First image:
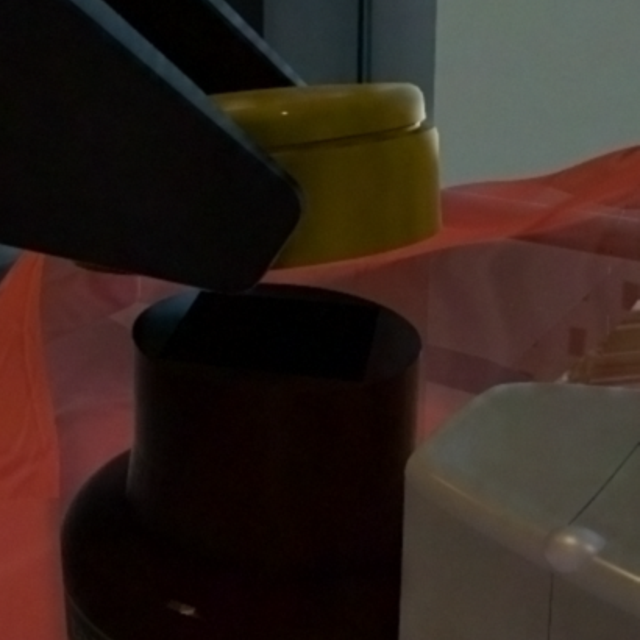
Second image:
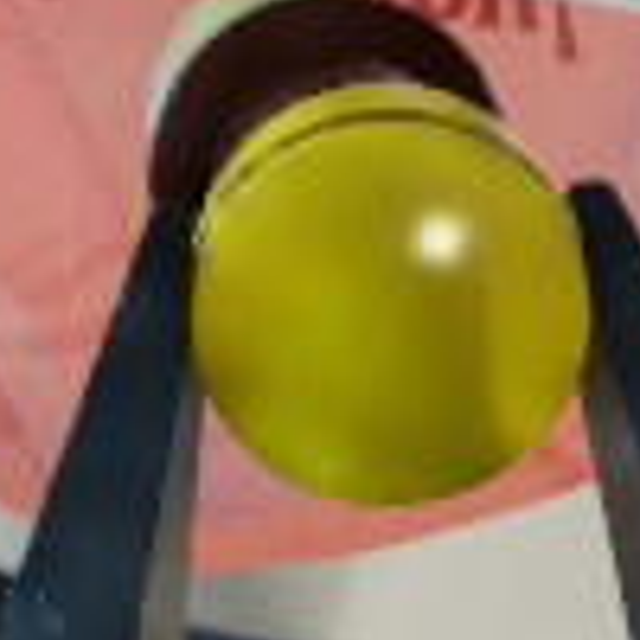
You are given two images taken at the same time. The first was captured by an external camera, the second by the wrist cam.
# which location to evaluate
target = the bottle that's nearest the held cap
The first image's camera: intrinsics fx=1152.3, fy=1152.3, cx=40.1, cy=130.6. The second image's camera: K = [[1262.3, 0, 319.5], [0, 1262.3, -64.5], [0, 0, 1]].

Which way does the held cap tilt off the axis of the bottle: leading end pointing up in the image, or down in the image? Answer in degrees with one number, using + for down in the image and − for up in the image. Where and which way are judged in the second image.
-9

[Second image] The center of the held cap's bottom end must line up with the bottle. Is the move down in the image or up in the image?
up

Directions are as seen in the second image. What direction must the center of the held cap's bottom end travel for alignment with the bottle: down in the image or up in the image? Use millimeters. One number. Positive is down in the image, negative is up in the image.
-2.5

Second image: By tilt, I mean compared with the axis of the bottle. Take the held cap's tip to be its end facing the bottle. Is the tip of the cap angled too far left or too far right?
Too far right

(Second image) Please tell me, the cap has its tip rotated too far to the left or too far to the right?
Too far to the right.

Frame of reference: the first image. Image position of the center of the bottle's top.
x=273, y=331

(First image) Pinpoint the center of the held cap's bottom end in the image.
x=250, y=238

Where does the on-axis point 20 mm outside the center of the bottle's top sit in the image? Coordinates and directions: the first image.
x=275, y=154

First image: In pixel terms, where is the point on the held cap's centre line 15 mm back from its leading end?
x=235, y=101

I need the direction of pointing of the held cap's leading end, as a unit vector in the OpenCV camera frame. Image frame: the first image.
[0.12, 0.99, 0.04]

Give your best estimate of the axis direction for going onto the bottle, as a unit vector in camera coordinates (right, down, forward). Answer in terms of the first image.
[0.03, 0.98, 0.21]

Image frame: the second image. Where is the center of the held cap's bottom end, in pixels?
x=382, y=262

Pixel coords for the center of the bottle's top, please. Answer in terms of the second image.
x=362, y=216

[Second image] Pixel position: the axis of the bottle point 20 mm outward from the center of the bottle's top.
x=393, y=263

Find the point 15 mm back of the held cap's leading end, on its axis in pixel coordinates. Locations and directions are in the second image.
x=391, y=327

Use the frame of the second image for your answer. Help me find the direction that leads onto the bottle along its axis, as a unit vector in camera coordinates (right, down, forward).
[-0.12, -0.01, 0.99]

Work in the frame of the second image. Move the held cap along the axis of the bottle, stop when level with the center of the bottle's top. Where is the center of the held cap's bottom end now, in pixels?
x=367, y=238

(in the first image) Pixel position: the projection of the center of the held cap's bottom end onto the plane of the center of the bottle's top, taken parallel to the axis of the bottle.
x=250, y=329

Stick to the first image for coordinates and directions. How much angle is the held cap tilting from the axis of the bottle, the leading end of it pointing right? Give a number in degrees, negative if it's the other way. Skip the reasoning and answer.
7

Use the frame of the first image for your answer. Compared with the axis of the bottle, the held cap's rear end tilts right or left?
left

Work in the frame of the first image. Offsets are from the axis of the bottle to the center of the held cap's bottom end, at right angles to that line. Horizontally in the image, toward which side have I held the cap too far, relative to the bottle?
The left.

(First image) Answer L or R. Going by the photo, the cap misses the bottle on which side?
L
